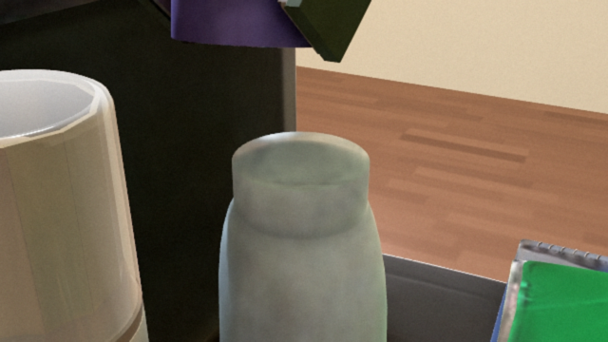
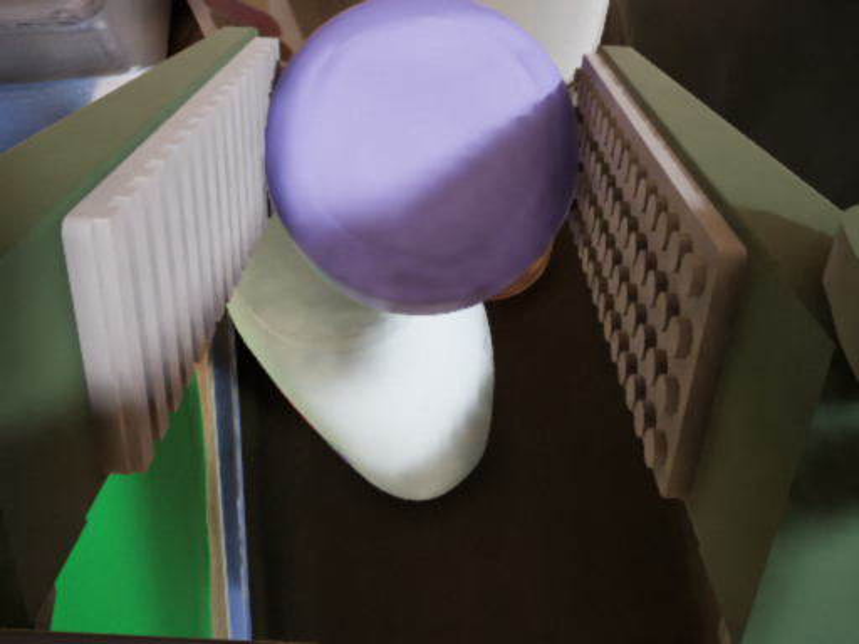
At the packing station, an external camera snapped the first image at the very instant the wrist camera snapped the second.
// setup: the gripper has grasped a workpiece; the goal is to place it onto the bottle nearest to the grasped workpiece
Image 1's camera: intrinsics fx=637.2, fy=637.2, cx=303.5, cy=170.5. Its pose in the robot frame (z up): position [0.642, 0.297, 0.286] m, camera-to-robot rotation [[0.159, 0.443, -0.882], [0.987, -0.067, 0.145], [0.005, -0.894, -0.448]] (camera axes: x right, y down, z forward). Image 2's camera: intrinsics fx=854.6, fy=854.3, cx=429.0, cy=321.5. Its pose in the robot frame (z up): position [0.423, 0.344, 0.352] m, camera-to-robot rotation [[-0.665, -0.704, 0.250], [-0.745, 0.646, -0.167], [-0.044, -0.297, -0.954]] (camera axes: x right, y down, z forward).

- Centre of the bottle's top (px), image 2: (323, 230)
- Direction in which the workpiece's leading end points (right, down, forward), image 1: [-0.05, 0.97, 0.25]
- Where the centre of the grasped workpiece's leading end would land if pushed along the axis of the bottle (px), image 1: (253, 138)
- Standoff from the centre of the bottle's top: 28.9 mm
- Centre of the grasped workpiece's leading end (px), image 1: (249, 41)
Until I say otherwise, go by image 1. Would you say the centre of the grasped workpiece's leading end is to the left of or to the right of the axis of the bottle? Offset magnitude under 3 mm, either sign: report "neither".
Left
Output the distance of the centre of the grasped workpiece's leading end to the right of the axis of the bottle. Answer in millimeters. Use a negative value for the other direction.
-13.5
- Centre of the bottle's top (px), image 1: (301, 158)
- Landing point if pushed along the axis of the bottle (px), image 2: (429, 247)
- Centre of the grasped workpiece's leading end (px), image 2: (420, 172)
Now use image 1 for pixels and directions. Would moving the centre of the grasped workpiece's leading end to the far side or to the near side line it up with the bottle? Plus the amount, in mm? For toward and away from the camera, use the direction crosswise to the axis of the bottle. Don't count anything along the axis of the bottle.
Near side, 14.1 mm
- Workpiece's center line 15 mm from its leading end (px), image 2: (422, 140)
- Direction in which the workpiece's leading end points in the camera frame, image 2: [-0.03, 0.10, 0.99]
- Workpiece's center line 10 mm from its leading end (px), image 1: (251, 3)
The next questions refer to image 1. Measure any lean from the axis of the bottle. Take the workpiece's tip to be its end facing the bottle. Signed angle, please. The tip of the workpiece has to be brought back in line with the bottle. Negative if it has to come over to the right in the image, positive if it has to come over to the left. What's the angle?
-3°
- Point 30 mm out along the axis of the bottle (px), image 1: (301, 51)
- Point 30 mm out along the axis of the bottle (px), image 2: (289, 149)
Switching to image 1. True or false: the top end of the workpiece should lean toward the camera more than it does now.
True
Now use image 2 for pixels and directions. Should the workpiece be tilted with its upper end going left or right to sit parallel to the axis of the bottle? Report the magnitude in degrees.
Left, 1 deg
